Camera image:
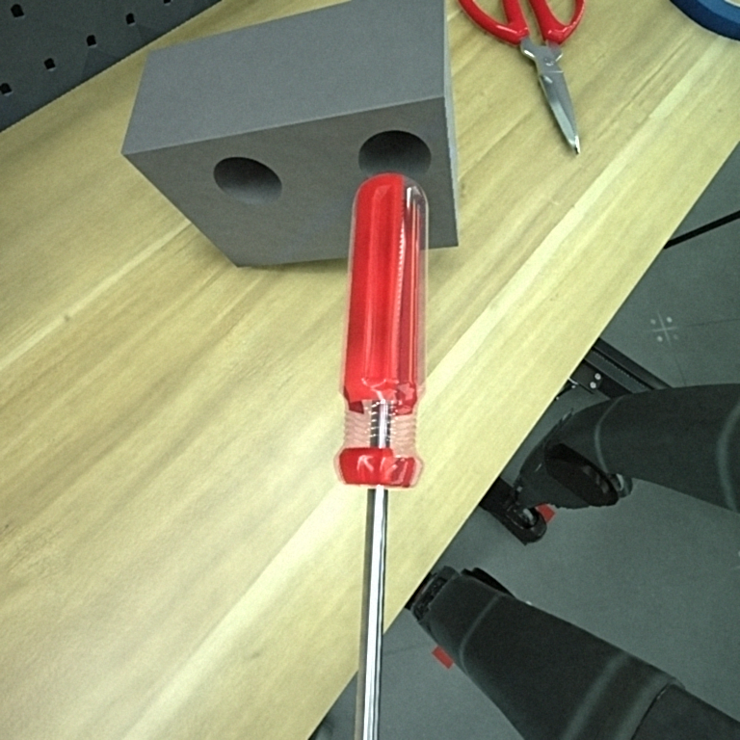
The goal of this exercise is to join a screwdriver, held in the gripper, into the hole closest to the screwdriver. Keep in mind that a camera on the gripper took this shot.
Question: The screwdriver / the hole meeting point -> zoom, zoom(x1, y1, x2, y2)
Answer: zoom(110, 20, 550, 460)
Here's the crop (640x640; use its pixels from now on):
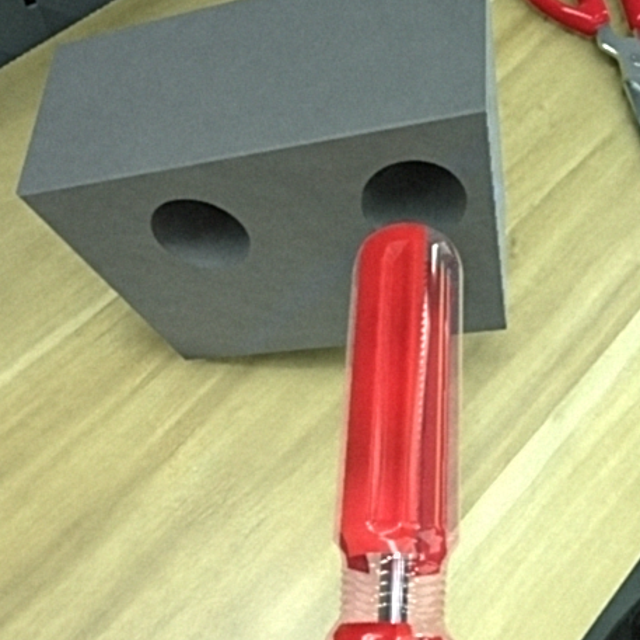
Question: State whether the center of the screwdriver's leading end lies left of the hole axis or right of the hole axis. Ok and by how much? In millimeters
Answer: left, 1 mm
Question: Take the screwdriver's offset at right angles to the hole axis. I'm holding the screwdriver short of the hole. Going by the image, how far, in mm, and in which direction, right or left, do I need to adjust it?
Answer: 1 mm, right
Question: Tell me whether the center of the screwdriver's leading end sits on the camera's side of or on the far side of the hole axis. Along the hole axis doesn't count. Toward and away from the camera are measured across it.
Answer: camera's side
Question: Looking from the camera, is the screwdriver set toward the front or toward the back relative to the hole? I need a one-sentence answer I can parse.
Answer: It is set toward the front.
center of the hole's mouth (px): x=413, y=204
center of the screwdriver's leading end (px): x=408, y=251
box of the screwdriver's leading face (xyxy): [363, 217, 453, 280]
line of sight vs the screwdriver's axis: 49.9°
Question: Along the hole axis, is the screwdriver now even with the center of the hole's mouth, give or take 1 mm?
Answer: no
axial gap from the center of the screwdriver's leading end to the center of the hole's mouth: 19 mm
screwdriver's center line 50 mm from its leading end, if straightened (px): x=399, y=480
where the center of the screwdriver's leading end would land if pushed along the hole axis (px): x=411, y=178
